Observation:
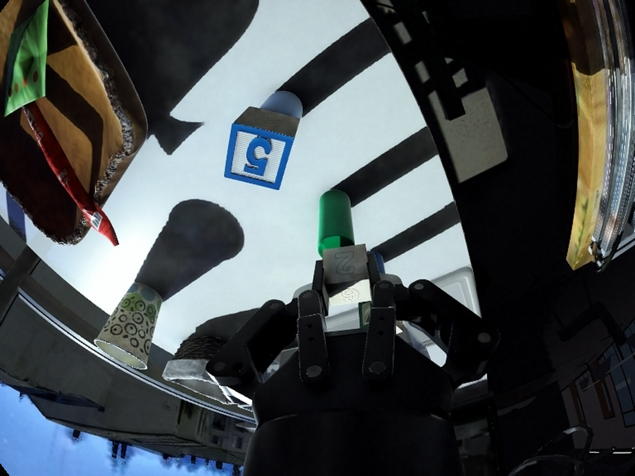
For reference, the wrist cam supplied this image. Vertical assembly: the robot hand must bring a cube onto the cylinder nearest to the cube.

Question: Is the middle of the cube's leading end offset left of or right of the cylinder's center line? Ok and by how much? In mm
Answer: 7 mm right
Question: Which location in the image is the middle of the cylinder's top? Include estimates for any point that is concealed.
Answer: x=336, y=249
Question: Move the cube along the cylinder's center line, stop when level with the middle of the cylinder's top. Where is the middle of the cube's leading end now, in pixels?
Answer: x=345, y=251
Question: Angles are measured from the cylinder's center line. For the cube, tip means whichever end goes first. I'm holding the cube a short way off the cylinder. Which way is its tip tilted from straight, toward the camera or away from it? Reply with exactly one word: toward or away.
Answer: toward
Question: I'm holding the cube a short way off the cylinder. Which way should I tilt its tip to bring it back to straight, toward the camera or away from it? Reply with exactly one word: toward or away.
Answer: away
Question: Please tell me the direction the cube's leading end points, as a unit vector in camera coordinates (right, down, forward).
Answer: [-0.01, -0.73, 0.68]
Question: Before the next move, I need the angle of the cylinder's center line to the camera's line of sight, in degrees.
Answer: 45
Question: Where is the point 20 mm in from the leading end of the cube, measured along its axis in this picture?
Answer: x=348, y=281
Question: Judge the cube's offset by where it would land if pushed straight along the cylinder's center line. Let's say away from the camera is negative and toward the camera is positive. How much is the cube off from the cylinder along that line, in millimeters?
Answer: -2 mm
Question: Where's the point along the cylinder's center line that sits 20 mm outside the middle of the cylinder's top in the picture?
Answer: x=337, y=270
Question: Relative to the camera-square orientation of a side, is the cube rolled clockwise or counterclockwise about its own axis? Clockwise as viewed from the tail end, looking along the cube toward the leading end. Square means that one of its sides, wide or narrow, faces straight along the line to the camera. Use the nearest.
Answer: counterclockwise
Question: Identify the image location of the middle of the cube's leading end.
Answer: x=346, y=258
